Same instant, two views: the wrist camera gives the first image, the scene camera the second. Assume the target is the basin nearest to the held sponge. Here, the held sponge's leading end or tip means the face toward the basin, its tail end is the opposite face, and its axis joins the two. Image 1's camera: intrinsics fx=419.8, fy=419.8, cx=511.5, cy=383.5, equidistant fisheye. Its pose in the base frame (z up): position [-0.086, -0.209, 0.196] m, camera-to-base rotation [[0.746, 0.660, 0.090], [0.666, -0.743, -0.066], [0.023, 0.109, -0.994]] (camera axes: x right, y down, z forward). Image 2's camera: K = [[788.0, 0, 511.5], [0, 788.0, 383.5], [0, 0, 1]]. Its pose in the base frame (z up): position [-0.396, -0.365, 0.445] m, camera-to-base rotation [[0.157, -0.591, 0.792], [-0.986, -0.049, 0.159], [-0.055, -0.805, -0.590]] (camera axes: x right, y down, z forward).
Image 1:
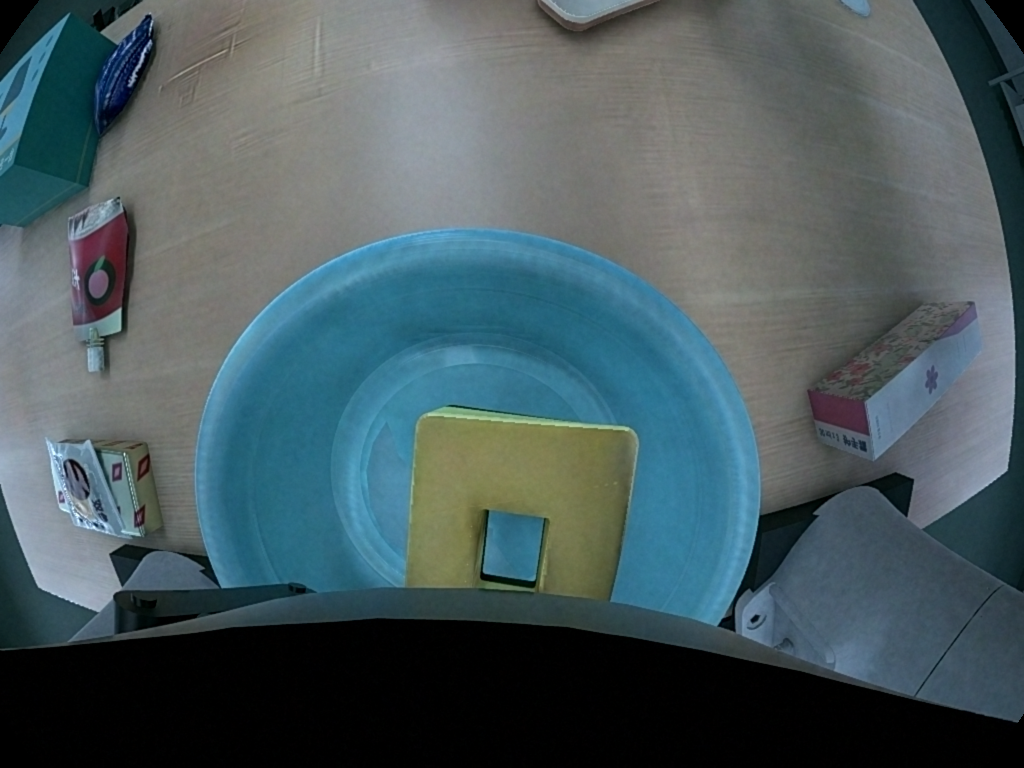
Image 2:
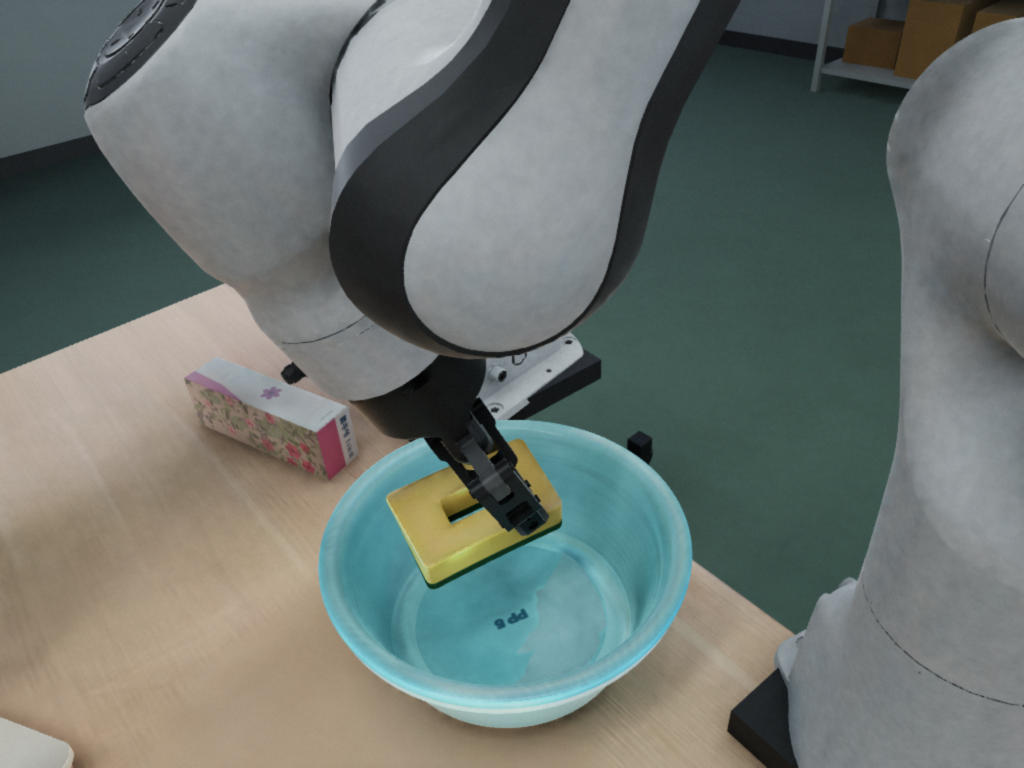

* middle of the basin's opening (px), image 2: (504, 544)
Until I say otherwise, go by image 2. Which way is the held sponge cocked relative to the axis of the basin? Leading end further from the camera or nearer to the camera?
further
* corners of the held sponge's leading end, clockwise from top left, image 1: (441, 403), (621, 425), (578, 658), (422, 635)
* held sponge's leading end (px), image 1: (513, 545)
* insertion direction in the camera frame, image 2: [0.06, 0.81, 0.59]
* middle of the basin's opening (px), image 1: (466, 551)
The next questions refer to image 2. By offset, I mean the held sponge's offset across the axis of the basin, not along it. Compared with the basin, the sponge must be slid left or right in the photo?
Right
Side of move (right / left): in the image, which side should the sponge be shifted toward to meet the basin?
Right
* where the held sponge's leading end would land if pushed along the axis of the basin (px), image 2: (480, 533)
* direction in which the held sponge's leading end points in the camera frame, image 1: [0.08, 0.01, 1.00]
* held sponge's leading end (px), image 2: (478, 522)
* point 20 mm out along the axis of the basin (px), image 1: (462, 577)
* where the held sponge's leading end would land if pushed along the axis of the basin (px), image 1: (513, 533)
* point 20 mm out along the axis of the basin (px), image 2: (502, 523)
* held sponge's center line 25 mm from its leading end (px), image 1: (507, 573)
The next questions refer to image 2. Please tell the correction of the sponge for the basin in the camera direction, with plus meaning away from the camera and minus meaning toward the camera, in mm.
-12.8 mm
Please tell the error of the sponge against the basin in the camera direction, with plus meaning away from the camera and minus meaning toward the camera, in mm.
+12.8 mm
